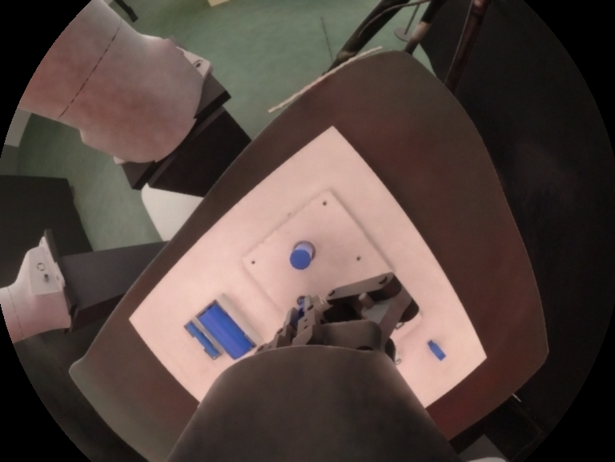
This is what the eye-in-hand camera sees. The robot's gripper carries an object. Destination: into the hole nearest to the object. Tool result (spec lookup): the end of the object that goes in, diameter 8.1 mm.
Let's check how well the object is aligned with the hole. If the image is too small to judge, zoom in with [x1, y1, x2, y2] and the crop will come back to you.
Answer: [250, 250, 350, 350]
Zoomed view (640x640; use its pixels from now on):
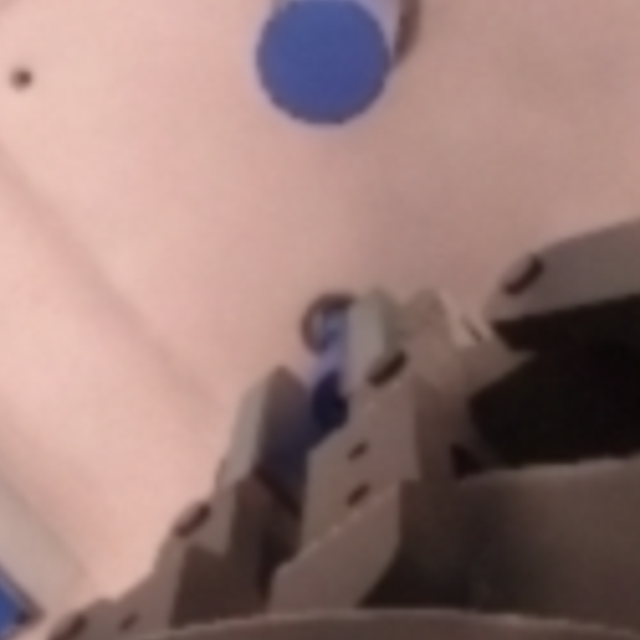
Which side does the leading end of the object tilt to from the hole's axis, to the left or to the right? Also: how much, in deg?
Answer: Hard to tell from this view: probably between 60° left and 2° right. I'd look again from closer, or from another side.
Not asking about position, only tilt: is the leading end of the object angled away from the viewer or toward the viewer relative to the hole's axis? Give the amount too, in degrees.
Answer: Hard to tell from this view: somewhere between 49° toward and 13° away. A closer look or another angle would help.
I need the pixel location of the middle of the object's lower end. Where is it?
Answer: (346, 332)
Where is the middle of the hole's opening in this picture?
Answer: (342, 329)
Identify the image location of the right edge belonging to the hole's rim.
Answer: (370, 334)
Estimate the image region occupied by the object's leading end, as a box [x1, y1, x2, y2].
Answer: [320, 307, 373, 356]
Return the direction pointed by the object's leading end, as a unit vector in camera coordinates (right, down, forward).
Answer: [-0.06, -0.04, 1.00]
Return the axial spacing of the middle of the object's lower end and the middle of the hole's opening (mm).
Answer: 1.8 mm
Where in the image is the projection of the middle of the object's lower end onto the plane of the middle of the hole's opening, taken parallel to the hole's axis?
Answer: (347, 328)
